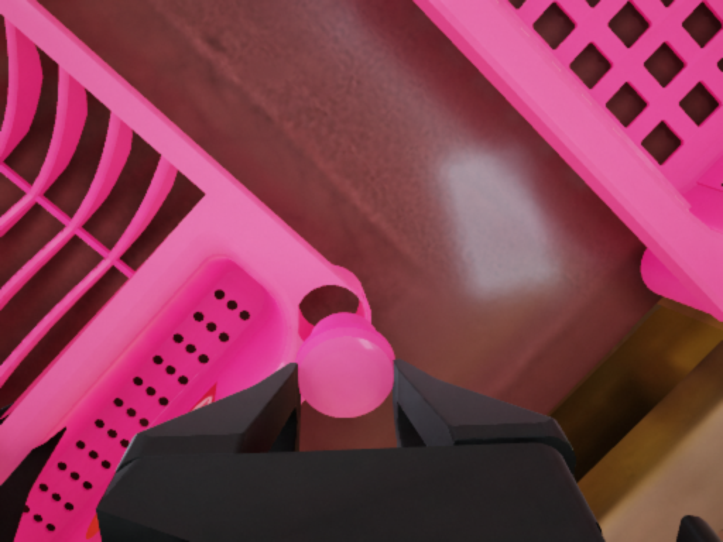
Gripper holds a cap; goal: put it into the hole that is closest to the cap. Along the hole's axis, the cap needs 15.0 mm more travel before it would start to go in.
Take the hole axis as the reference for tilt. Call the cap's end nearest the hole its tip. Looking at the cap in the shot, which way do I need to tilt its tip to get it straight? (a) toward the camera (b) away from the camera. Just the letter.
b

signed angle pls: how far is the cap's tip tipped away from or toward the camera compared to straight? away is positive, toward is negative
-12°

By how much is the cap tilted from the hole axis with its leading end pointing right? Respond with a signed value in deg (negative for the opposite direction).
2

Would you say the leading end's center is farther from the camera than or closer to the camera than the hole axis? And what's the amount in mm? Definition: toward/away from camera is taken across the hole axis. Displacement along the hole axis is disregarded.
4.5 mm farther

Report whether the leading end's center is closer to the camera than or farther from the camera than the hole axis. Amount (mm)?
4.5 mm farther
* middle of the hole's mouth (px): (330, 319)
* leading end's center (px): (343, 343)
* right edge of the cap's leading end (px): (378, 340)
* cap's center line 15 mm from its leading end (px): (345, 369)
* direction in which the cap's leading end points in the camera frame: [-0.06, -0.38, 0.92]
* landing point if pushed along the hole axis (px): (342, 330)
